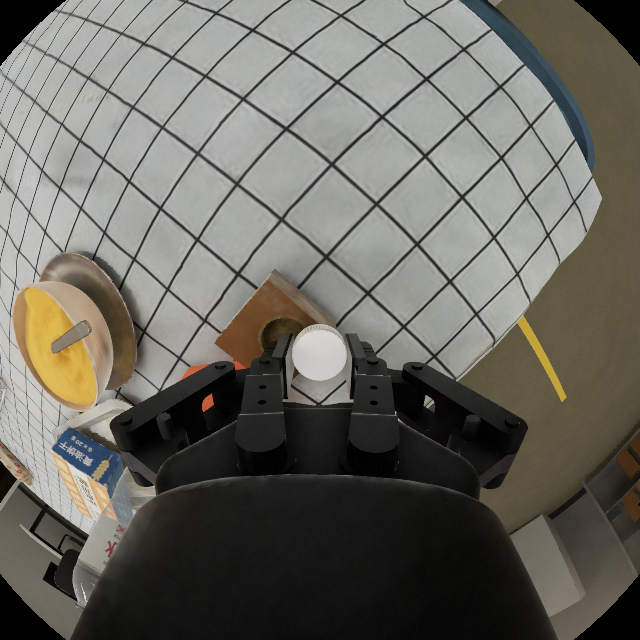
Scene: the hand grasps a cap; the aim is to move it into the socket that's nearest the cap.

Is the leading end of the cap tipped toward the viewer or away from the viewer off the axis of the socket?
away
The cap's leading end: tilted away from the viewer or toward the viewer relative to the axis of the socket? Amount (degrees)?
12 degrees away
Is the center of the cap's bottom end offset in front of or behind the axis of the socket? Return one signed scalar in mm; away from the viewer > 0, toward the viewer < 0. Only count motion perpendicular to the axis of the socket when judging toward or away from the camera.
-6
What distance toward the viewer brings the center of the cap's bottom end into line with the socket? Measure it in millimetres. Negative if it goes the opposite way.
-6
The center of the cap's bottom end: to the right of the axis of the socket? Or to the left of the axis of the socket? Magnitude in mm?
21 mm right
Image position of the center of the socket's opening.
[285, 341]
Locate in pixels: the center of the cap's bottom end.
[319, 349]
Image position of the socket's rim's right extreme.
[310, 344]
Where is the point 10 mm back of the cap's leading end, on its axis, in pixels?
[319, 354]
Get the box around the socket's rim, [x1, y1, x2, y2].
[261, 318, 310, 362]
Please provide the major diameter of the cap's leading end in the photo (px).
52
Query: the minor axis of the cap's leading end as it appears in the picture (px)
49
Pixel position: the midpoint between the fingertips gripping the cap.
[319, 353]
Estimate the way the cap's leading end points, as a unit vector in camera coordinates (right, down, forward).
[0.00, -0.20, 0.98]
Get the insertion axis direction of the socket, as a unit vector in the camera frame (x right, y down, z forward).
[0.00, -0.39, 0.92]
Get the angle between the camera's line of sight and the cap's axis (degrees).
17
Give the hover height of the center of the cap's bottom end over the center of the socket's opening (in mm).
15
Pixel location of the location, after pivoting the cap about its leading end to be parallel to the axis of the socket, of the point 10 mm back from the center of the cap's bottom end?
[319, 358]
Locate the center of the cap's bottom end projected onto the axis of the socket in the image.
[282, 352]
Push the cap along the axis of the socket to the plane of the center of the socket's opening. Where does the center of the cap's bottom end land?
[319, 337]
